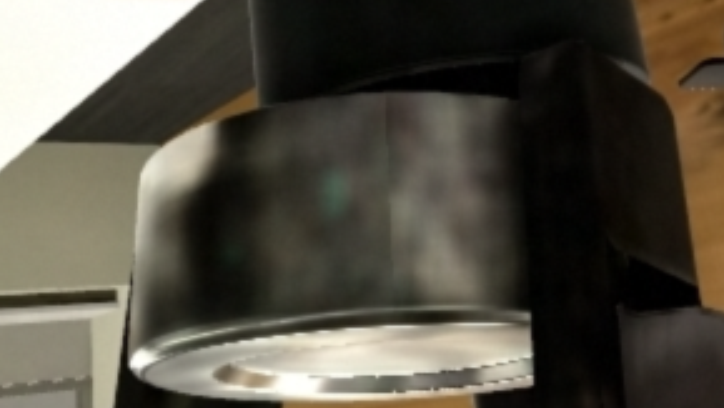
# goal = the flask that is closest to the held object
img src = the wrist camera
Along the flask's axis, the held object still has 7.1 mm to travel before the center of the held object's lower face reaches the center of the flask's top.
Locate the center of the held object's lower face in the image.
[382, 179]
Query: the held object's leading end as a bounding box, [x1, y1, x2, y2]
[140, 88, 620, 240]
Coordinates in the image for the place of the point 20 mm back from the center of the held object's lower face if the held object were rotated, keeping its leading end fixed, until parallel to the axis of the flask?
[403, 353]
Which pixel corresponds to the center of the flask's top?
[455, 116]
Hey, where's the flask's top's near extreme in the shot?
[456, 58]
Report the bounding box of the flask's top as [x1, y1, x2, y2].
[259, 52, 653, 163]
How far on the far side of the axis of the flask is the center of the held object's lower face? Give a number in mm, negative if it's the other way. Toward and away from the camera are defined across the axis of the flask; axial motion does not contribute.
-2.7
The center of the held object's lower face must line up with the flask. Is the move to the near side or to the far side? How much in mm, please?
Far side, 2.7 mm
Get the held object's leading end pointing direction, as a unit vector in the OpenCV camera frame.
[-0.05, -0.89, 0.45]
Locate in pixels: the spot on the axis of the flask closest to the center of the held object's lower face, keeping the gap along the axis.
[463, 173]
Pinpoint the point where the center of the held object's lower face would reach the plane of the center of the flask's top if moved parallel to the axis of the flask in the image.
[376, 122]
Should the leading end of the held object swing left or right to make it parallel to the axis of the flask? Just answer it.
Left
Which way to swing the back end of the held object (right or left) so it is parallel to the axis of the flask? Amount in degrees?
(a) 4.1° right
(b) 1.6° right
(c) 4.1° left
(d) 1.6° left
a
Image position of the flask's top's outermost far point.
[454, 157]
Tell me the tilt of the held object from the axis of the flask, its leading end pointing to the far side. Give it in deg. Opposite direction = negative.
6.8
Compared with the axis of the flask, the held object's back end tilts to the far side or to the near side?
Near side
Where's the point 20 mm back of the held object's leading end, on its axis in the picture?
[389, 352]
